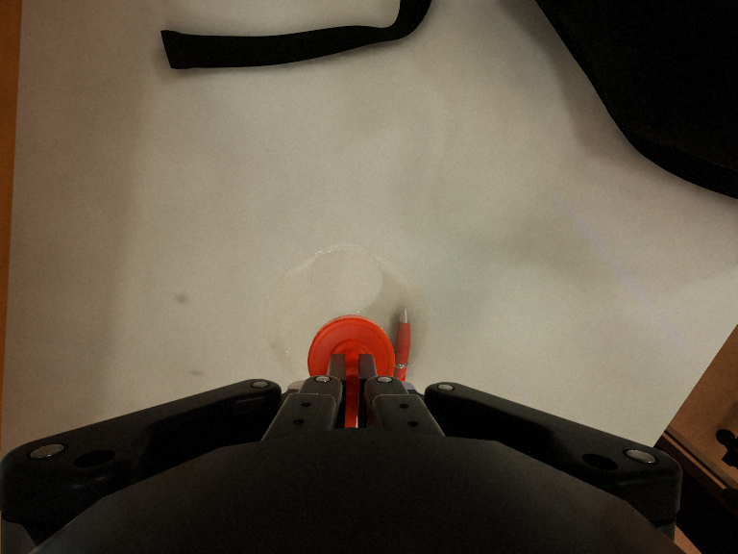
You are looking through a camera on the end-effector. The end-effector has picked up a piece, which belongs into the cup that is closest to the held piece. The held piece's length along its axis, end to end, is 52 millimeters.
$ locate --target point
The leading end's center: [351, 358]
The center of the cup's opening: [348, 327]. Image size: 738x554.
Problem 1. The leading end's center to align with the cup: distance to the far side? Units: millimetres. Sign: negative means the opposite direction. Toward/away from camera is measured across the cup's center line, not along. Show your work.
Leading end at [351, 358], cup at [348, 327]
Gap along the axis ≈ 23.3 mm
Pushed straight in, it lands at [349, 336]
Its miss has a component of 9.0 px to the far side
Scale that way ≈ 1.62 px/mm
Offset = 9.0 / 1.62 = 5.6 mm
Final answer: -5.6
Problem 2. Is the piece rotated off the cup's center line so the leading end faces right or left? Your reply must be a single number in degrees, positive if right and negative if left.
0
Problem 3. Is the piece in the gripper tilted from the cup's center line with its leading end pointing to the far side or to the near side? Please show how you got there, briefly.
If it were straight, the piece would be seen about 31° from end-on
It's seen about 12° from end-on
Its tail end leans 31 - 12 = 19° to the near side, so its leading end points to the far side
Final answer: Far side
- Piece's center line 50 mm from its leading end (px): [352, 386]
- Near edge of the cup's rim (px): [343, 249]
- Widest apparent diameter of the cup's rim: 161 px
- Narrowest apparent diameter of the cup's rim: 144 px
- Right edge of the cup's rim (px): [427, 322]
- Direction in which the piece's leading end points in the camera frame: [-0.06, 0.01, 1.00]
